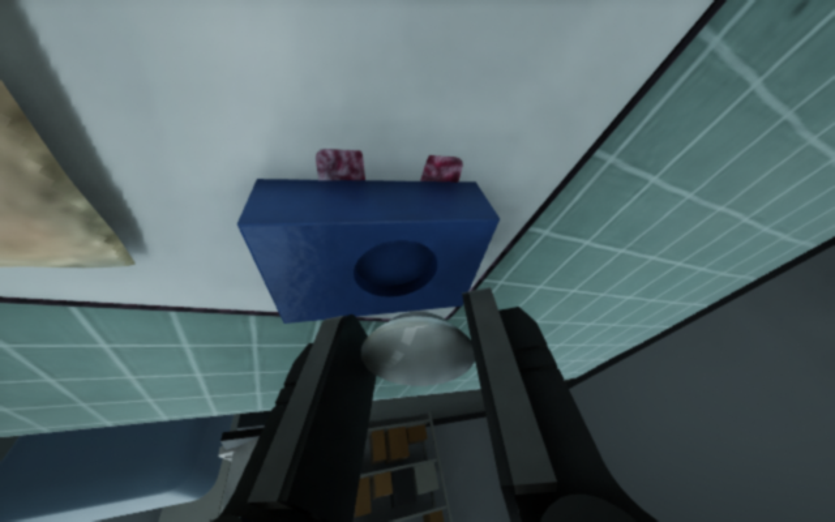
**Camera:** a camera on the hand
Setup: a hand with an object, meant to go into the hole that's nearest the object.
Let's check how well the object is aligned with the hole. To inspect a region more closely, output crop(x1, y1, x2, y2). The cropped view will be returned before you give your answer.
crop(260, 170, 570, 480)
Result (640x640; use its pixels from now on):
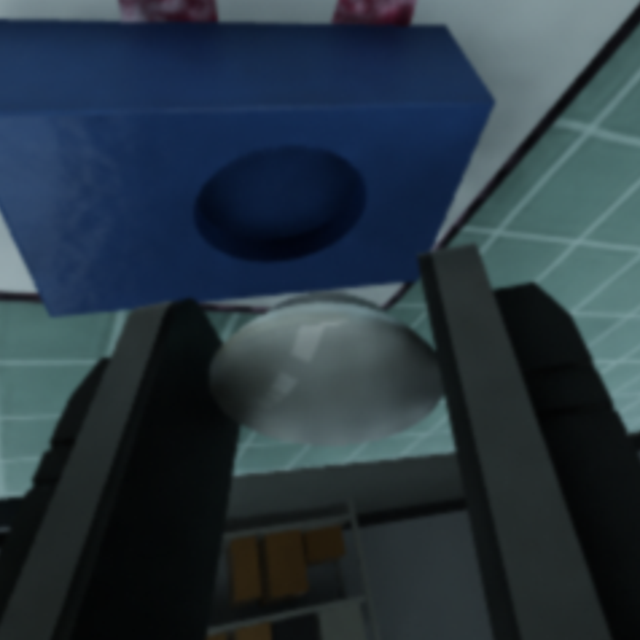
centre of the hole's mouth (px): (282, 210)
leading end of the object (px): (327, 338)
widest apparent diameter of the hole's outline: 174 px
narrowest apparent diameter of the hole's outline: 114 px
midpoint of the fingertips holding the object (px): (318, 364)
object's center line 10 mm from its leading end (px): (326, 409)
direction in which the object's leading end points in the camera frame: [0.01, -0.64, 0.77]
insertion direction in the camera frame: [-0.19, -0.72, 0.67]
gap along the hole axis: 34.8 mm
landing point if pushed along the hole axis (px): (290, 161)
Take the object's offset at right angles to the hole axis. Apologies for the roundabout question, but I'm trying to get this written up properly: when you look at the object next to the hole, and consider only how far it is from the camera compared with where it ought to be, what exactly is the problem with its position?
It's too close to the camera
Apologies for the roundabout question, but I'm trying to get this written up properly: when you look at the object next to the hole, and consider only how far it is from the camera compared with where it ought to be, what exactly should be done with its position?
Move it farther from the camera
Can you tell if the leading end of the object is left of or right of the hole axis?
right
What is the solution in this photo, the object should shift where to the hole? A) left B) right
A
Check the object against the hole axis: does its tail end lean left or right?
left
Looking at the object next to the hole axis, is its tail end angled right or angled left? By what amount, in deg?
left, 11°
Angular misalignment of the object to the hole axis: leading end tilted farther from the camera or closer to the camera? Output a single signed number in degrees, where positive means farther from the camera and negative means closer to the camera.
8
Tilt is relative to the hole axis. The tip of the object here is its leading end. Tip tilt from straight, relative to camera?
8° away from the camera.
